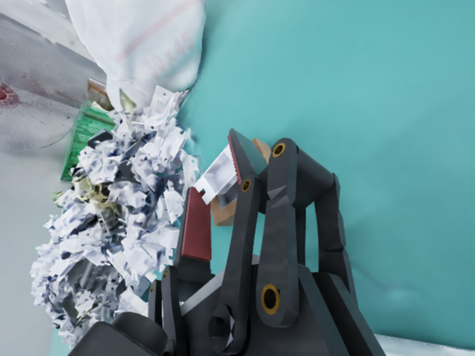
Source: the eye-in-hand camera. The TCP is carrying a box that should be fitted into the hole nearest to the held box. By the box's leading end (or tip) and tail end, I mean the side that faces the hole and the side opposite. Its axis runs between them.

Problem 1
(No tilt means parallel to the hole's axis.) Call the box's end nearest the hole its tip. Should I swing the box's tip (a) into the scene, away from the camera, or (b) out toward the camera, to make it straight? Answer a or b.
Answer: b
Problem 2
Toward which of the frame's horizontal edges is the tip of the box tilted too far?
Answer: Toward the top edge
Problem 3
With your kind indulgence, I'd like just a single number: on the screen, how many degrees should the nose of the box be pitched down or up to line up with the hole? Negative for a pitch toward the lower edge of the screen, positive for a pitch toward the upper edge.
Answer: -6°
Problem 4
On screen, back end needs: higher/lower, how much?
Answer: Higher, 6°
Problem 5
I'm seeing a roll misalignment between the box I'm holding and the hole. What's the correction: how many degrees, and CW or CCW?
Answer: 12° CW
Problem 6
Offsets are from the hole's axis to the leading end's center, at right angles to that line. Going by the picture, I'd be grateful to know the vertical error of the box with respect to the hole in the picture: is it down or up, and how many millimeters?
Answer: Up, 13 mm
